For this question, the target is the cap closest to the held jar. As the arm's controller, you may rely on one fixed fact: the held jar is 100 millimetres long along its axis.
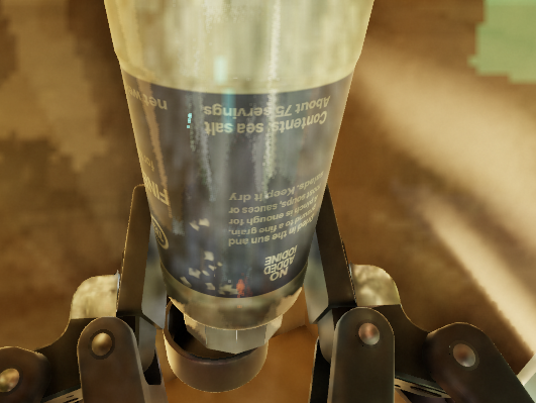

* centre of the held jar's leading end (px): [232, 305]
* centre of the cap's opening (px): [216, 315]
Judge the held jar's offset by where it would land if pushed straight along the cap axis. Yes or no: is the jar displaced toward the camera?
Yes
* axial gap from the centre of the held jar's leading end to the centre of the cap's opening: 9.6 mm
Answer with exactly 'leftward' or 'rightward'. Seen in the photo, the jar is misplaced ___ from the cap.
rightward
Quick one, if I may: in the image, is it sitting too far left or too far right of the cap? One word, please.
right
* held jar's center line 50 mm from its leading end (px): [233, 195]
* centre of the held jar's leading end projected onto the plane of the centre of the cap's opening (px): [232, 322]
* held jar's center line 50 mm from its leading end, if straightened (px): [233, 183]
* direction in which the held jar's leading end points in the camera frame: [-0.01, 0.73, 0.69]
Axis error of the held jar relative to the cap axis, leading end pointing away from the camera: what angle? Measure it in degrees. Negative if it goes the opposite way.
+8
